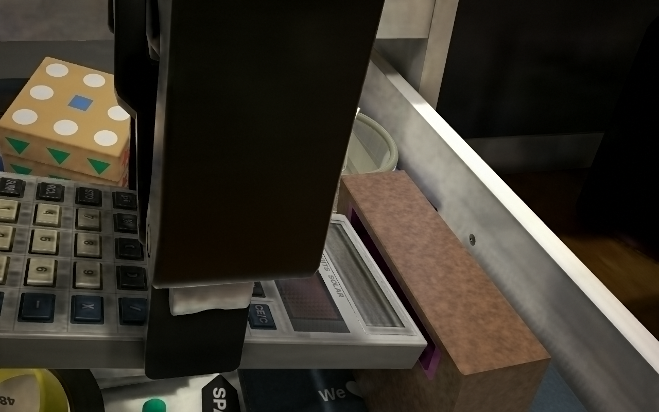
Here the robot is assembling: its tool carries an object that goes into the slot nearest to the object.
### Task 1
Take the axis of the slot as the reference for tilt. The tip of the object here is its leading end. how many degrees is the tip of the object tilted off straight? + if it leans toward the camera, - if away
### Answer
-10.1°

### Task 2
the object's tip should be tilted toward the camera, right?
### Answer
yes

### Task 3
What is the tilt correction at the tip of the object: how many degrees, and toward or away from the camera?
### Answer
10.1° toward the camera

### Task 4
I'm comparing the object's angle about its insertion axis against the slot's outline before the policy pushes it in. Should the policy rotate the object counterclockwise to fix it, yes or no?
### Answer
No.

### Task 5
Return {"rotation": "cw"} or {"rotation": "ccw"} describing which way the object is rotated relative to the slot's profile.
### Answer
{"rotation": "ccw"}

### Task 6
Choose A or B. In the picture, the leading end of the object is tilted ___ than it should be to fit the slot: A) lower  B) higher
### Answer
A

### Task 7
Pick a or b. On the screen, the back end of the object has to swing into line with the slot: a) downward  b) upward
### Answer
a

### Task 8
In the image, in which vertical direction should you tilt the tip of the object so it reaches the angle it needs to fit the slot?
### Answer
Up
